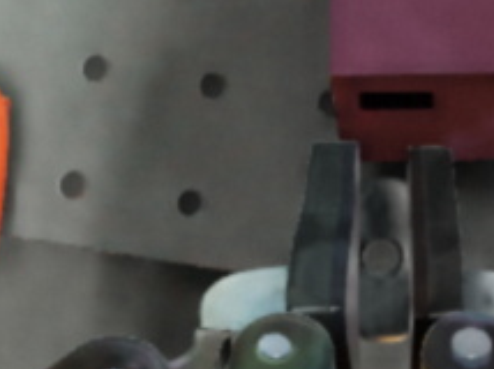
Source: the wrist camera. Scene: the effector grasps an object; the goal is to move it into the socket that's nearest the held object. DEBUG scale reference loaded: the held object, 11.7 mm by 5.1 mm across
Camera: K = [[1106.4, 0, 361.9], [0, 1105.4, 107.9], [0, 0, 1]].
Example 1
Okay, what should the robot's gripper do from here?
Tilt the object's tail end 8° toward the camera, pivoting on its leading end. Shift the object 3 mm right and 10 mm away from the camera. Then push it straight in.
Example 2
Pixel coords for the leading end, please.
(380, 180)
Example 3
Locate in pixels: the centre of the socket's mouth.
(396, 100)
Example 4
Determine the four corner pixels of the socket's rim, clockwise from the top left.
(357, 92), (433, 91), (433, 109), (359, 110)
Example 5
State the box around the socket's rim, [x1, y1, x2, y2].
[357, 91, 433, 110]
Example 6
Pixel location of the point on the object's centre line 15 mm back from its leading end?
(381, 272)
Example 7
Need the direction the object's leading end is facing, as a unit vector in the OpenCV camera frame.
[0.00, -0.94, 0.33]
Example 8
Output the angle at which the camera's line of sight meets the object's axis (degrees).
75
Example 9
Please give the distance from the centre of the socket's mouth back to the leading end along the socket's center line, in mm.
20
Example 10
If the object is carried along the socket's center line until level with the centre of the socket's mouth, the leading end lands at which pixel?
(380, 73)
